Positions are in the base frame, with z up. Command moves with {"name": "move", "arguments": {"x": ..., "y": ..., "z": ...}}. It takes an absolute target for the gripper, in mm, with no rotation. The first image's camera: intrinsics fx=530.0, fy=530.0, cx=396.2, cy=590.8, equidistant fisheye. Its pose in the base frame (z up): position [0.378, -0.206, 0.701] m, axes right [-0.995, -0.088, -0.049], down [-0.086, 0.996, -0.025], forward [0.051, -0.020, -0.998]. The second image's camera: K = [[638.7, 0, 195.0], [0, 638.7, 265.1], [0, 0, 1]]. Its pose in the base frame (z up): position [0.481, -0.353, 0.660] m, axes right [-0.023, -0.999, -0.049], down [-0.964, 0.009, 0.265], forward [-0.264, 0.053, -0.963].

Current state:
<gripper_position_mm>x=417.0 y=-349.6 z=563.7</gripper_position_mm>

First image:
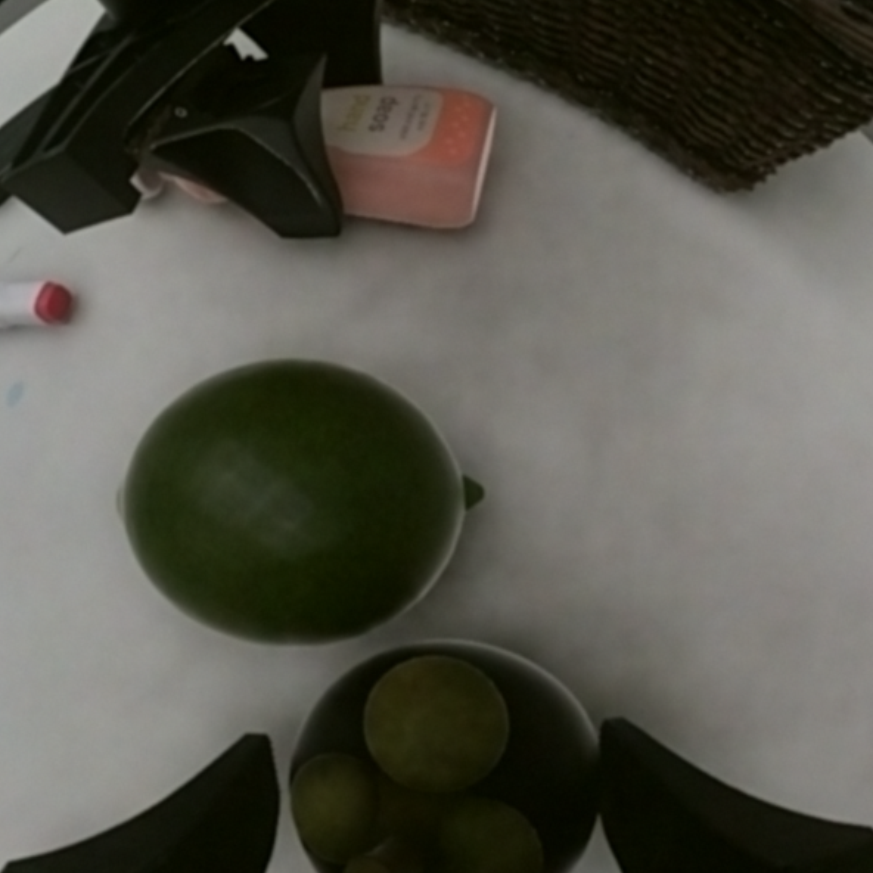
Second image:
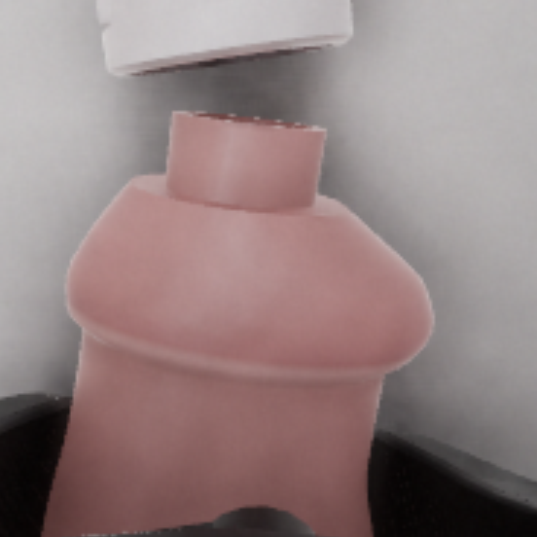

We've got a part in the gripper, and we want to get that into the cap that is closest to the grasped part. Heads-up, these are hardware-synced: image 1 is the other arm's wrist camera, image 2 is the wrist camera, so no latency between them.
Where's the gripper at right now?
x=417.0 y=-349.6 z=563.7
